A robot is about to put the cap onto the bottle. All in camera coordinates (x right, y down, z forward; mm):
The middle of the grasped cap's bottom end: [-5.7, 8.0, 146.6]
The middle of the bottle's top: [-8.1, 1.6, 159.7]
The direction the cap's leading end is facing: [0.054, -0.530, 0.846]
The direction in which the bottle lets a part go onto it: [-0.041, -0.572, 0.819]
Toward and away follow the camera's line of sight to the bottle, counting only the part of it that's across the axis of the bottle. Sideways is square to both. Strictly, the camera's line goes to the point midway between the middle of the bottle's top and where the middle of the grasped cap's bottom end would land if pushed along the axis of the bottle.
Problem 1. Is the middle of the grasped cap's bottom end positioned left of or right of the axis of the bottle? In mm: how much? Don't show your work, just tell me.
right, 1.7 mm
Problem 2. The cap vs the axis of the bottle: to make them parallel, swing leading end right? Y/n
no
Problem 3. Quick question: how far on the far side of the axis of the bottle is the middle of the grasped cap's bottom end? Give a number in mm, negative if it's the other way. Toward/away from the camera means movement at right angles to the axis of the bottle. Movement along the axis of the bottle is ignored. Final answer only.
-2.3
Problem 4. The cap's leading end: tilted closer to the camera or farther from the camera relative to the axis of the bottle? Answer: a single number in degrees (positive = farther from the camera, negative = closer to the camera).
3
